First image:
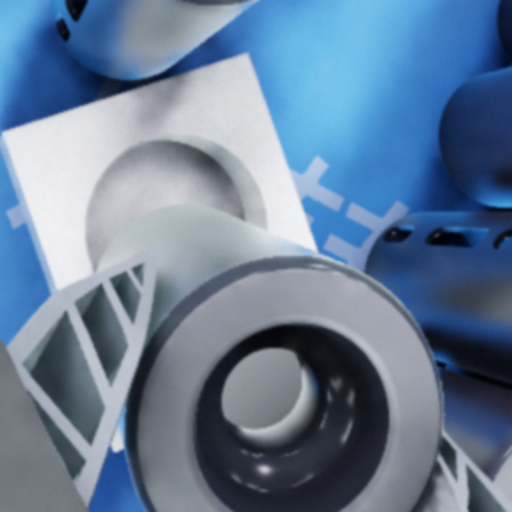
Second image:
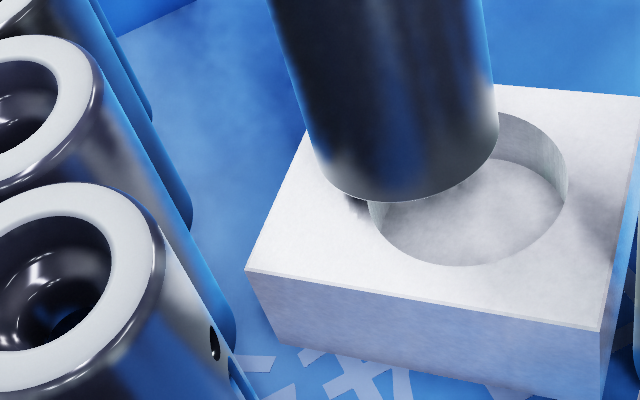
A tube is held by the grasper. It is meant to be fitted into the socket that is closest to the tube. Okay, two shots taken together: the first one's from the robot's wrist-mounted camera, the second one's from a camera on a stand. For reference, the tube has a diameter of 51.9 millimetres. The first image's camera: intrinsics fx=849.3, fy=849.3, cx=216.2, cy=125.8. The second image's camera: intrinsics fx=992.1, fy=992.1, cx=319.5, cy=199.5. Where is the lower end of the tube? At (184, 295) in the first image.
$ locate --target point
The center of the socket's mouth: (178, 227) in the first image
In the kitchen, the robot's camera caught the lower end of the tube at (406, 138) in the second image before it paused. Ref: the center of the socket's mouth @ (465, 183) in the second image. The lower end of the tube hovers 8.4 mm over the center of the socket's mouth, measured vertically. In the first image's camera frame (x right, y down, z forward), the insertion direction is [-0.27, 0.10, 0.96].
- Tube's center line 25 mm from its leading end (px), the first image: (199, 312)
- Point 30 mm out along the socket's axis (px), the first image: (205, 228)
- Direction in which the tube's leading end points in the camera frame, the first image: [-0.19, 0.01, 0.98]
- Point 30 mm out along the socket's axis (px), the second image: (452, 110)
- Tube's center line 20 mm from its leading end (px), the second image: (393, 83)
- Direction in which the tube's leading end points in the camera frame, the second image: [0.23, 0.70, 0.68]
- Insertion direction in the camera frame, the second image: [0.22, 0.61, 0.76]
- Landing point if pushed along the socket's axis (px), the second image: (411, 157)
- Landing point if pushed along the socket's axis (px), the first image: (177, 292)

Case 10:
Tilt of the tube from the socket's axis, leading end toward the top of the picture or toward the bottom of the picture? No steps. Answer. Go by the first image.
Up

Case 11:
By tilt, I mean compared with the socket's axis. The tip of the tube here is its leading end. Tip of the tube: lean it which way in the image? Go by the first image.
Left

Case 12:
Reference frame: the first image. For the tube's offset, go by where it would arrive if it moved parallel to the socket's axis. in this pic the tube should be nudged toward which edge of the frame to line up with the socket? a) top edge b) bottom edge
a
